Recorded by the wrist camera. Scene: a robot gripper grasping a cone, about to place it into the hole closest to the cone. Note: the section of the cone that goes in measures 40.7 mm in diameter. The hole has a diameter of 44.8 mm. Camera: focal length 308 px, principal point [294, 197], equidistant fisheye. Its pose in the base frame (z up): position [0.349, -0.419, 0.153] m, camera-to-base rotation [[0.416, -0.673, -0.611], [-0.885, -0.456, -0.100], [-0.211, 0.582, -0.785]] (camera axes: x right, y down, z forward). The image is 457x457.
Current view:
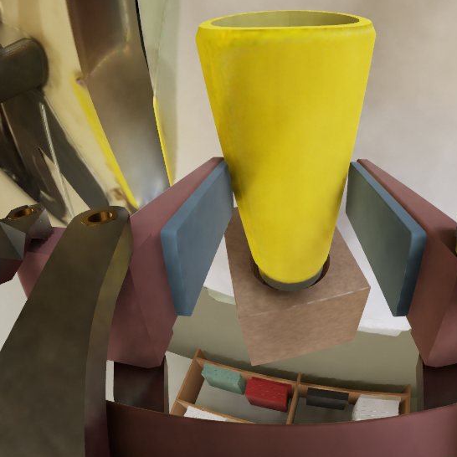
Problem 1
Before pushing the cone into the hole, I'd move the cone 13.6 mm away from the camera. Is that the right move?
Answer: No. Tilt the cone's back end 3° away from the camera, pivoting on its leading end. Then make that move, and push it straight in.
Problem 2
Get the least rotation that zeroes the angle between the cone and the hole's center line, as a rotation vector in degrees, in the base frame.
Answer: [-1, 3, 0]
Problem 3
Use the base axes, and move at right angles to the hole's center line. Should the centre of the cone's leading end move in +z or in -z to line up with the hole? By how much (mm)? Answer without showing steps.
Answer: -z, 13.1 mm
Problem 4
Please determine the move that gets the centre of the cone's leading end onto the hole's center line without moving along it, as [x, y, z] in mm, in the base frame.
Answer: [-1.5, 3.3, -13.1]
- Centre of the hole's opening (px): [289, 258]
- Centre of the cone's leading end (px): [290, 264]
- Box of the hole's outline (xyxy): [249, 231, 329, 290]
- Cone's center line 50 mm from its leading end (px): [288, 184]
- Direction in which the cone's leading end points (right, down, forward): [0.01, 0.77, 0.64]
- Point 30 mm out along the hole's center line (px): [289, 217]
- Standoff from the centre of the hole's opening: 10.6 mm
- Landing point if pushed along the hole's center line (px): [290, 277]
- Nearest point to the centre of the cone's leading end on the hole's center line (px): [289, 245]
